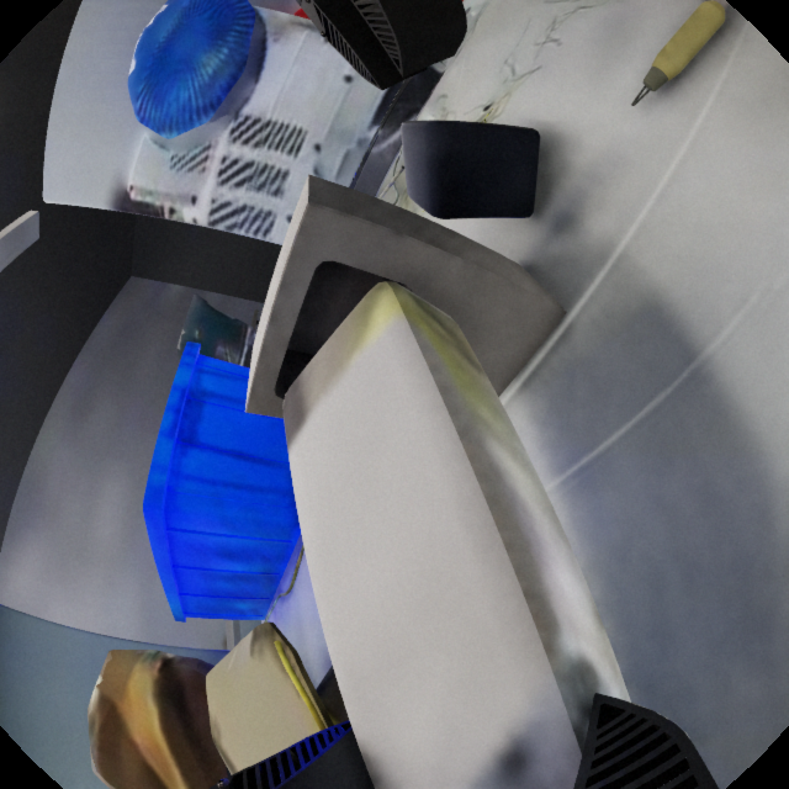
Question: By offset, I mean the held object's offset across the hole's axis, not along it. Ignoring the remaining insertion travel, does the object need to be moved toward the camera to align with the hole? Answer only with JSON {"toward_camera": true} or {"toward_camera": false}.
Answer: {"toward_camera": false}
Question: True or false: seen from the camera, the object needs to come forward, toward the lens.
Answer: False
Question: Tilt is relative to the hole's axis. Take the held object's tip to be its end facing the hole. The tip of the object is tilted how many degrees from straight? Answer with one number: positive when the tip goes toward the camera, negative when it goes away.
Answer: +8°
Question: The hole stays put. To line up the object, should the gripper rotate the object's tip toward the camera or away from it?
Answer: Rotate the tip 8° away from the camera.
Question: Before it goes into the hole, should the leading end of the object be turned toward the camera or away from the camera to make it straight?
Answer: away
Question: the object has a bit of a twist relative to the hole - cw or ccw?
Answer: cw
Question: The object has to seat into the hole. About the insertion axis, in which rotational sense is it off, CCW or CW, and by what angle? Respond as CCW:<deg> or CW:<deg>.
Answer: CW:14
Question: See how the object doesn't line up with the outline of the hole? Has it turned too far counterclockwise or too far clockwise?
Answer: clockwise
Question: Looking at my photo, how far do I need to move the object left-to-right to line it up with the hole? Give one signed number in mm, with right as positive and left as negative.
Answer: -7.8 mm
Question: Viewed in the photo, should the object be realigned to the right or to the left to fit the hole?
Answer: Left
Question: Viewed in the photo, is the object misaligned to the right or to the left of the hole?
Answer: Right
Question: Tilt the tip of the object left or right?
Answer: Right
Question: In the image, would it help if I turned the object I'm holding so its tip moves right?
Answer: Yes
